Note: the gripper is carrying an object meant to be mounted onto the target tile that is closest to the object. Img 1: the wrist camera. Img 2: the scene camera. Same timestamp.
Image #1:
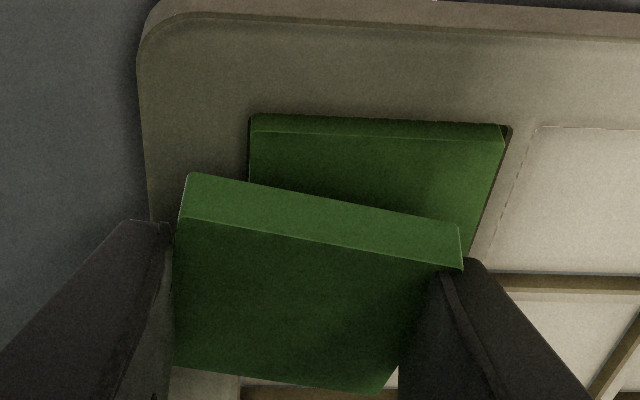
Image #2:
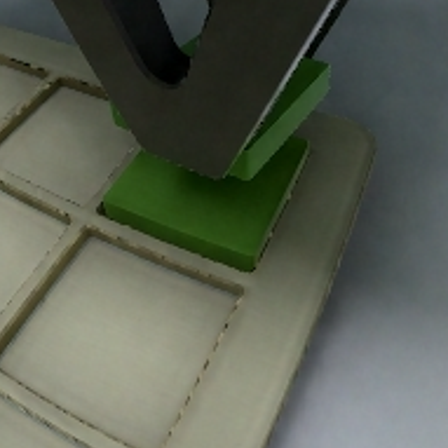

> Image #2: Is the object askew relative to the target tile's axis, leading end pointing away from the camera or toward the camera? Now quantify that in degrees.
5 degrees toward
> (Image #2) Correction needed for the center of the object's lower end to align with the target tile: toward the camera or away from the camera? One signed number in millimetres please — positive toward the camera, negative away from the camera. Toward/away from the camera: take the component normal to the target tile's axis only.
+6.8
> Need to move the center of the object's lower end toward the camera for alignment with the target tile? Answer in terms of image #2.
yes
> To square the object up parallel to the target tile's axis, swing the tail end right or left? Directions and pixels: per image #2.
right
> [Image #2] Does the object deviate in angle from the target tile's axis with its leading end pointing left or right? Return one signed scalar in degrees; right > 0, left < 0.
+2
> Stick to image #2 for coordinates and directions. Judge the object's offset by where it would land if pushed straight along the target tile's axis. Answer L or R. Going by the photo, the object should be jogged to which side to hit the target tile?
L
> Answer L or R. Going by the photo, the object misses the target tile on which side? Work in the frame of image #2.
R
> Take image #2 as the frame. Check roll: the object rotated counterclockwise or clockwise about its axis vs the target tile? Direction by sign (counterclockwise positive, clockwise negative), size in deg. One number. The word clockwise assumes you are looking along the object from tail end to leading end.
-9
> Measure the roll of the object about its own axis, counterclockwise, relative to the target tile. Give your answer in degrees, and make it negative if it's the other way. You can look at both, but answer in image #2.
-9
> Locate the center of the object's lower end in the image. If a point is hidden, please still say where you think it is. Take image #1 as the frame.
(296, 276)
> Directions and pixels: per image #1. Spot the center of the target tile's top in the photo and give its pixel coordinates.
(363, 226)
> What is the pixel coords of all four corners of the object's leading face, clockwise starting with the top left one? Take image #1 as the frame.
(188, 168), (460, 223), (375, 355), (160, 320)
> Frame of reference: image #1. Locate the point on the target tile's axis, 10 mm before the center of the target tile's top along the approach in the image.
(371, 300)
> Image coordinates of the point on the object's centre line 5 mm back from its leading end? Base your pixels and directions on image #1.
(293, 318)
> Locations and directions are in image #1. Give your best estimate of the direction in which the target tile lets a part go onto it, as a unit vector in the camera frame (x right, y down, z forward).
[-0.04, -0.70, 0.71]
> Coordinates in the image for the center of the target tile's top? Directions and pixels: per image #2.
(209, 169)
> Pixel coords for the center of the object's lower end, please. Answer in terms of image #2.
(223, 108)
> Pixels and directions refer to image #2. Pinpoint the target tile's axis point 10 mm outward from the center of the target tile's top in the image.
(206, 122)
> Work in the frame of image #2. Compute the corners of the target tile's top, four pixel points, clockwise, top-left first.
(178, 102), (311, 139), (253, 257), (98, 199)
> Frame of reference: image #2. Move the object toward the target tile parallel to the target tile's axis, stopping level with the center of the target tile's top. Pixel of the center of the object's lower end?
(225, 138)
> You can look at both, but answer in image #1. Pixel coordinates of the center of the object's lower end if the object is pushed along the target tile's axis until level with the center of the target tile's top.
(295, 228)
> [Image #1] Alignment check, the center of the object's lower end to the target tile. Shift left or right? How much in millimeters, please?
7.4 mm right
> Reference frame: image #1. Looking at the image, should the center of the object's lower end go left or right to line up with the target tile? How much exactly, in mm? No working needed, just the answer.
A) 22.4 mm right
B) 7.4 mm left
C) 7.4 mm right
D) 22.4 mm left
C
